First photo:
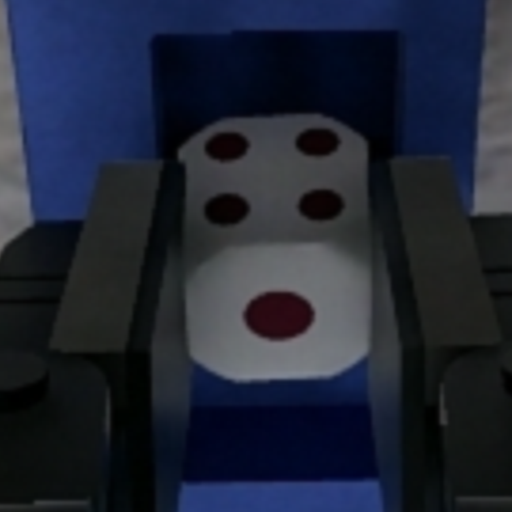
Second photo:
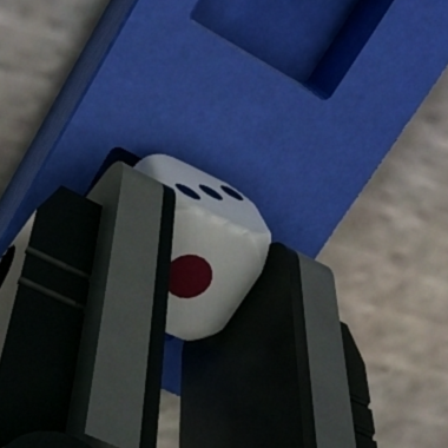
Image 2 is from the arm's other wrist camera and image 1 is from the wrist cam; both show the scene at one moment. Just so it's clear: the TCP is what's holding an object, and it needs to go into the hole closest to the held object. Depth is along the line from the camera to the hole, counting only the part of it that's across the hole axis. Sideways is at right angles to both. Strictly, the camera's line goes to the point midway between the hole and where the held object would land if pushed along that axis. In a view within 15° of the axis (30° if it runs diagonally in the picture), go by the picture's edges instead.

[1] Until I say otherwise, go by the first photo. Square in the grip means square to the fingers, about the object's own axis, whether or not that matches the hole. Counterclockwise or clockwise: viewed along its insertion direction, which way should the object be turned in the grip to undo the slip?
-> It should be turned clockwise in the grip.
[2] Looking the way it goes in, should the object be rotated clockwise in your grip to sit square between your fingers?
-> Yes
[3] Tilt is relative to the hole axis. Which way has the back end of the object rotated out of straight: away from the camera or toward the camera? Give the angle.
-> Toward the camera, 3°
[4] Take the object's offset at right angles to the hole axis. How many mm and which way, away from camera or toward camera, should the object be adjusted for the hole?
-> 5.6 mm toward the camera.
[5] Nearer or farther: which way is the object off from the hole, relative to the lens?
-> Farther
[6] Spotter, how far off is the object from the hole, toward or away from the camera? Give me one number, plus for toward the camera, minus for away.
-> -5.6 mm
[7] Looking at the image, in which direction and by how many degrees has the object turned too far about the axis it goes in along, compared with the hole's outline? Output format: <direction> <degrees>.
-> counterclockwise 2
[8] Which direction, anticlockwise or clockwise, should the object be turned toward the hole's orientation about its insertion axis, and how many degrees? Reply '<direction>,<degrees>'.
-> clockwise,2
